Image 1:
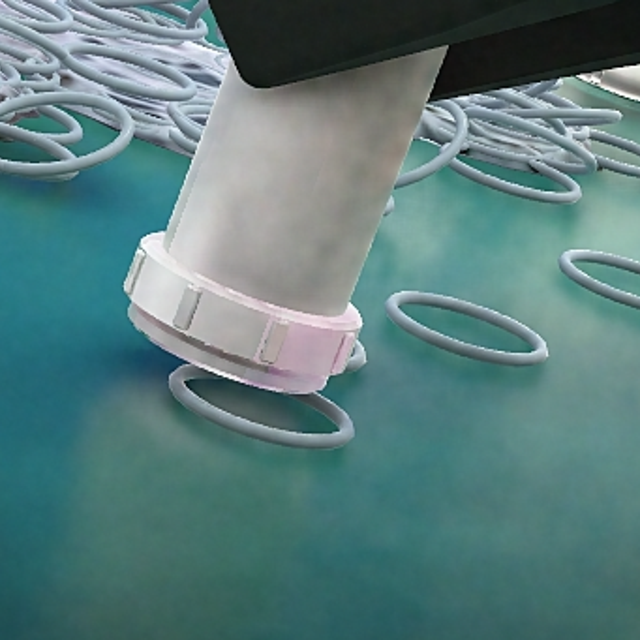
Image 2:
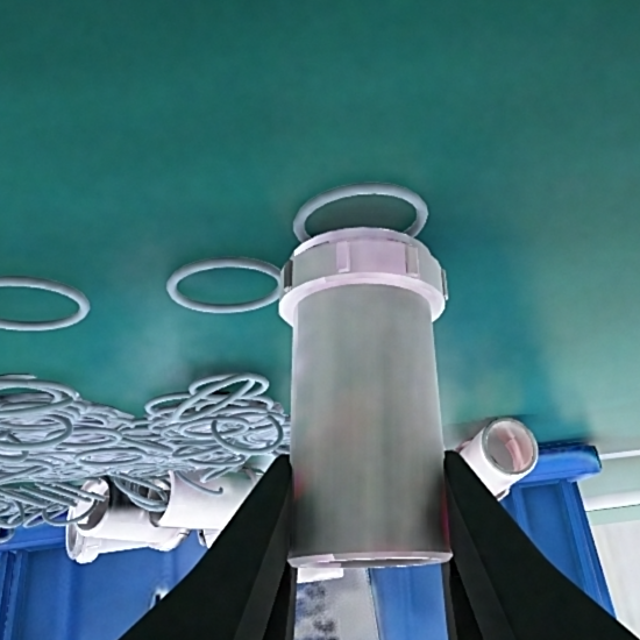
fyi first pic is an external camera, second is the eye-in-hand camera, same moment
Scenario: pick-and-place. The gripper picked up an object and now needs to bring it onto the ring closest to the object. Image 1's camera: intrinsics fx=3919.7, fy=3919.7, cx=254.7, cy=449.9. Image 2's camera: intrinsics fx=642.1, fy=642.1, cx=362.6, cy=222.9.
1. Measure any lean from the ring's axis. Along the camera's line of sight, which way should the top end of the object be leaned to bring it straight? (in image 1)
Toward the camera
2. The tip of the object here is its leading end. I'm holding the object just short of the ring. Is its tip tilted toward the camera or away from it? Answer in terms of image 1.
Toward the camera.
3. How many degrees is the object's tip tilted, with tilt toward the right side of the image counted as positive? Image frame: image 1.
-4°
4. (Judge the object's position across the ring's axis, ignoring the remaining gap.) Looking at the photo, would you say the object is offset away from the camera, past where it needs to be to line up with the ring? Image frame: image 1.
Yes
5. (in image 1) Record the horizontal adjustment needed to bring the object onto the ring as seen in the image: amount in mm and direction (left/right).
6 mm right
